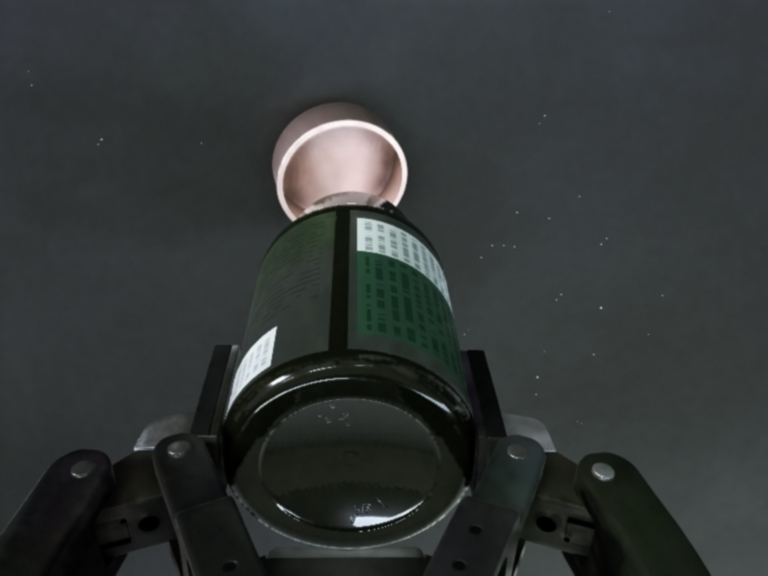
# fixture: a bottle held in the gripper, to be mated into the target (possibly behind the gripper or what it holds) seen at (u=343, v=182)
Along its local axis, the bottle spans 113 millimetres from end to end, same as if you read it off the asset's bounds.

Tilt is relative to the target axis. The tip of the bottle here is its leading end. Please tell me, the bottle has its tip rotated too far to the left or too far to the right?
Too far to the right.
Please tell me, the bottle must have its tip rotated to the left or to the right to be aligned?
To the left.
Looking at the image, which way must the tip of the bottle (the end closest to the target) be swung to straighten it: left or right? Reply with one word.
left
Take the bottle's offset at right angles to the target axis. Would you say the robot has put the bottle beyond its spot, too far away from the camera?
Yes
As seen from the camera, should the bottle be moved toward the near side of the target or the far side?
near
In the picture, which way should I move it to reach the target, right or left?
right
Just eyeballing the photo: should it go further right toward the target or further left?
It should go further right.
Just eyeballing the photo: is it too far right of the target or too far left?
It's too far left.
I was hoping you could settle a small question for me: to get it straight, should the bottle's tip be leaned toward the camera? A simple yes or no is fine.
Yes
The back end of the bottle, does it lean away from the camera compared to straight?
No
